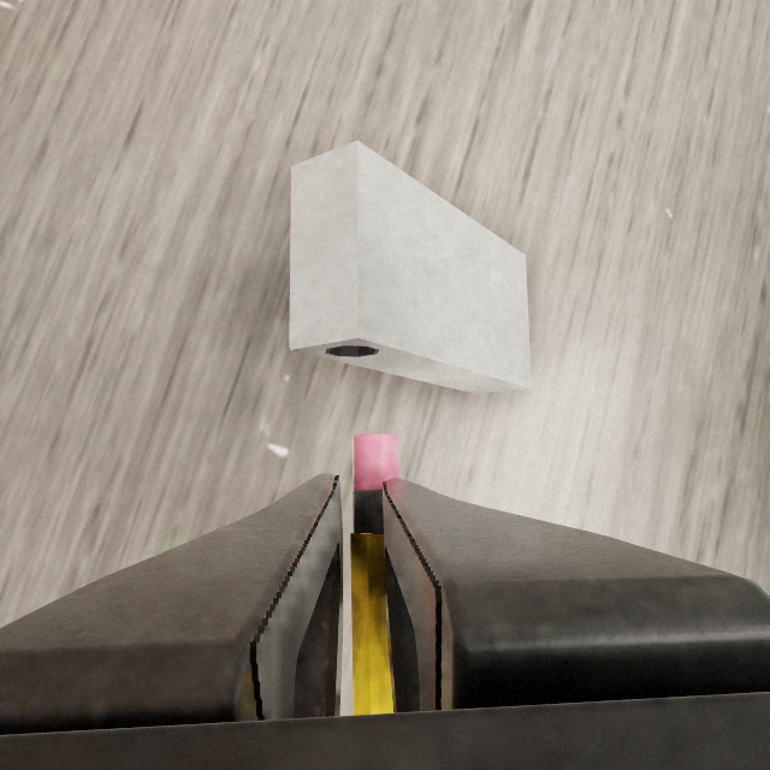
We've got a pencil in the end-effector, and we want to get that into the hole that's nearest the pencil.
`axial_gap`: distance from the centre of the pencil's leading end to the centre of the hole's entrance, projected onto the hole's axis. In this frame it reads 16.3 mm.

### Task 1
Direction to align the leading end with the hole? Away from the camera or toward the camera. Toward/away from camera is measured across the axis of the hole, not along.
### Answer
away

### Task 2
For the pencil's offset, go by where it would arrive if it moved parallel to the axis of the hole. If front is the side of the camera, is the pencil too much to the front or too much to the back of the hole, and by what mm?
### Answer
Too much to the front, 8.1 mm.

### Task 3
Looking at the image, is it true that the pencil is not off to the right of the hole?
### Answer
No

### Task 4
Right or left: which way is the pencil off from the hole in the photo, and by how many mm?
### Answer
Right, 3.9 mm
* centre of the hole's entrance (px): [352, 351]
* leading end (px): [374, 435]
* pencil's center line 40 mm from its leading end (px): [380, 685]
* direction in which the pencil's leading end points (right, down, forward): [-0.03, -0.98, 0.17]
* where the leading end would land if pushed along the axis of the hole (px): [374, 341]
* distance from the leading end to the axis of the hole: 9.0 mm
